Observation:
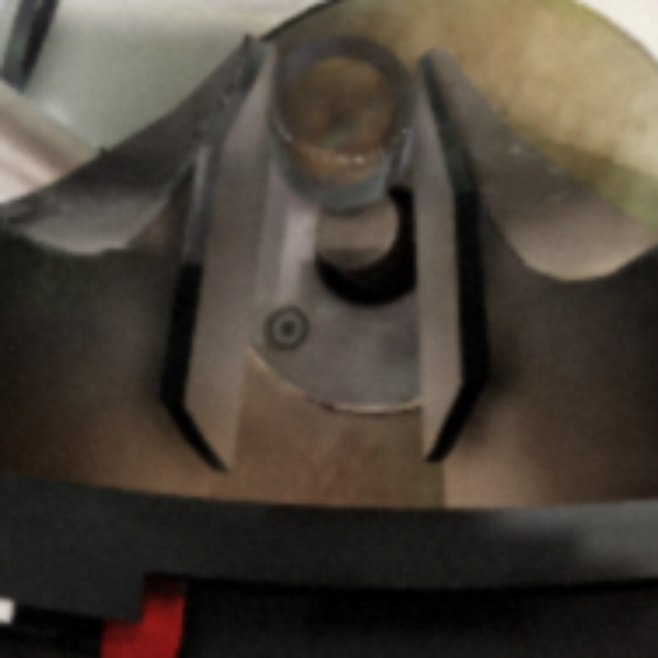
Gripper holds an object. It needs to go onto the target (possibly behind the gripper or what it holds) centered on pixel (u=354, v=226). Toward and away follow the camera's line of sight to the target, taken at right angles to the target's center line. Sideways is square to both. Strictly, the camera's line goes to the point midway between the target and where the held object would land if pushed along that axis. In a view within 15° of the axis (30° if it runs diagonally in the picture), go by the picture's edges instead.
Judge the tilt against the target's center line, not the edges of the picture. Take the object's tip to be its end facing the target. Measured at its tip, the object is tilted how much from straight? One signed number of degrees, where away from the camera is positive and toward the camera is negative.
+17°
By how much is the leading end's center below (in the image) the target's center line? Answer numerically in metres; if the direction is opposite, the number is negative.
-0.0093
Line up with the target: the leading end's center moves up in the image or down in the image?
down
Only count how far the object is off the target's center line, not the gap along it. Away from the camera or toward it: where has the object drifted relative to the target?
Toward it
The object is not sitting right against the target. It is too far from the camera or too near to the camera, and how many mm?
Too near to the camera, by 3.1 mm.
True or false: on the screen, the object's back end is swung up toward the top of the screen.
True
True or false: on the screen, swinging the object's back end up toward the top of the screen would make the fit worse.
True
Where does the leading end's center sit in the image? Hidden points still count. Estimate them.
(338, 144)
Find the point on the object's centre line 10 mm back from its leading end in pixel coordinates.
(339, 116)
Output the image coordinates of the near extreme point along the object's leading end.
(385, 194)
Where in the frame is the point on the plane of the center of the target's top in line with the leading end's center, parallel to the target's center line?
(396, 200)
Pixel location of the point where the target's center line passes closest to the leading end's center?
(291, 174)
